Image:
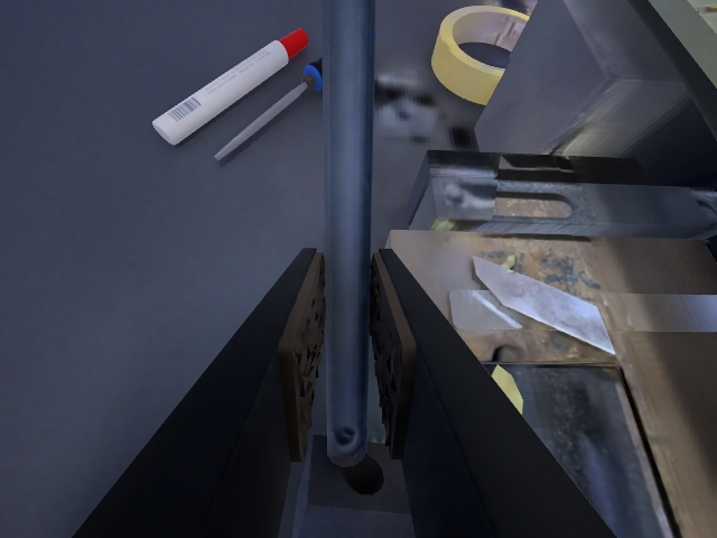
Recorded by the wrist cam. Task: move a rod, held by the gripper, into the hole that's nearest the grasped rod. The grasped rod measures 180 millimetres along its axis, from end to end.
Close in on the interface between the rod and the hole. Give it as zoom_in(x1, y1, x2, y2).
zoom_in(240, 308, 470, 538)
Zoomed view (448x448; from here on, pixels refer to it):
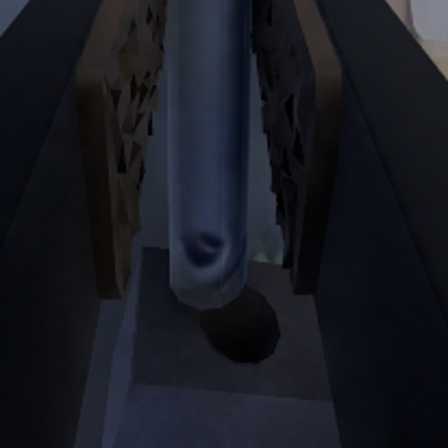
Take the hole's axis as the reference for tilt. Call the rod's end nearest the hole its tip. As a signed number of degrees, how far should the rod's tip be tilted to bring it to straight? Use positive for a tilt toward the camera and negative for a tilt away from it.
+5.1°
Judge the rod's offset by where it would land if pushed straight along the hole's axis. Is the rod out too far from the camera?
Yes
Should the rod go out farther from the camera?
No
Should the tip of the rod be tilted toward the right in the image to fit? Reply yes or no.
no
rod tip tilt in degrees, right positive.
12.9
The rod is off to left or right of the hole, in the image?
Left
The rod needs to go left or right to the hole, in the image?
Right
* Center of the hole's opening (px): [239, 319]
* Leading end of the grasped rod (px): [207, 272]
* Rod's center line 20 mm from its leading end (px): [208, 174]
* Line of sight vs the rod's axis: 44.0 degrees
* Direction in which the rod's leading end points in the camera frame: [-0.01, 0.98, 0.18]
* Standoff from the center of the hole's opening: 3.6 mm
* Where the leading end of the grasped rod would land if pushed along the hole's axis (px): [203, 289]
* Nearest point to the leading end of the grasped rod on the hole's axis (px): [244, 301]
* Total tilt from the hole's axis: 13.9 degrees
